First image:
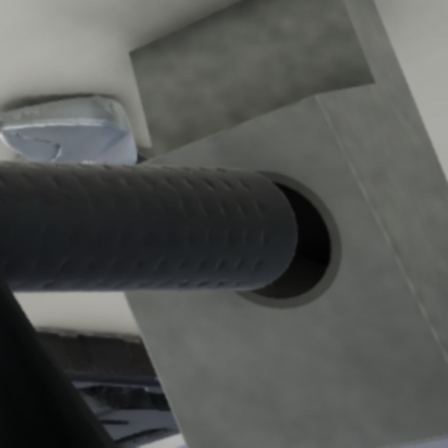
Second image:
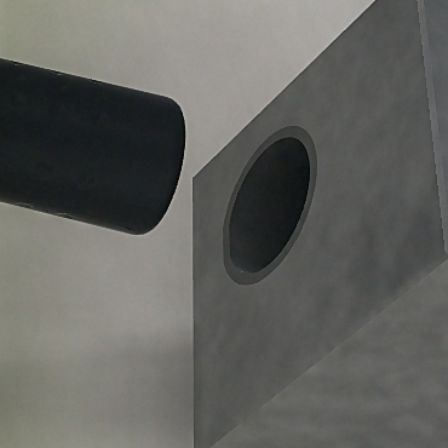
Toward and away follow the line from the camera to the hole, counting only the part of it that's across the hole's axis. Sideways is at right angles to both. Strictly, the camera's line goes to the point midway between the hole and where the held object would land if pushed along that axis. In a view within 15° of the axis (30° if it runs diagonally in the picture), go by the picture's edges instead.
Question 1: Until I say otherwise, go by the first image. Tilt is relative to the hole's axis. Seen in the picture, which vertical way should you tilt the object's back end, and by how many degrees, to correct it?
Down, 9.6°
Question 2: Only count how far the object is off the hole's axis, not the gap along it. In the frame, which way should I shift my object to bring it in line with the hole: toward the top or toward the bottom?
bottom
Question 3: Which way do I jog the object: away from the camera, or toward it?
away
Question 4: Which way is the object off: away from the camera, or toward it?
toward
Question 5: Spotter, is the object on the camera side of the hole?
Yes
